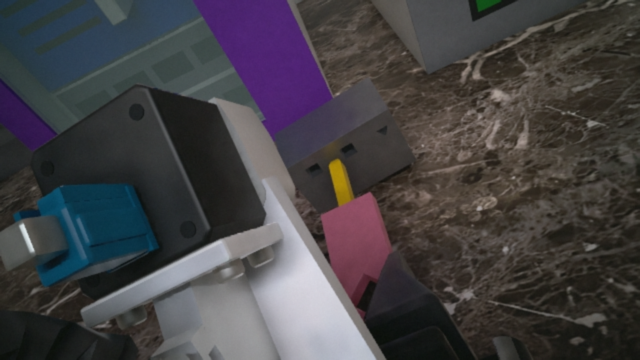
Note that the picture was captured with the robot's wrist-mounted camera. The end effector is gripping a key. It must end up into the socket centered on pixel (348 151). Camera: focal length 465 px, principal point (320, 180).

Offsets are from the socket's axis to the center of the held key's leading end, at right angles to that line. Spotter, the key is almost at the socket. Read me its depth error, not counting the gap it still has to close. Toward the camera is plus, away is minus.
-1 mm
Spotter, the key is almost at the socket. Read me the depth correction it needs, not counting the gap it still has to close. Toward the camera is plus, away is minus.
+1 mm
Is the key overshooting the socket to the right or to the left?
left
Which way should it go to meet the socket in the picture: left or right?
Right
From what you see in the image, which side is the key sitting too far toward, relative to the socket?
The left
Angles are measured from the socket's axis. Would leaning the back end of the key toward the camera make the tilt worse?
No
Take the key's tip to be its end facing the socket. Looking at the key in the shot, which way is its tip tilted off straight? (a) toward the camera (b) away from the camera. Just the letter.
a
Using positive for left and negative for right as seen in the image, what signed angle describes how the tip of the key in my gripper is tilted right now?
-4°
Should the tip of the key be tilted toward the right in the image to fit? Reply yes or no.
no
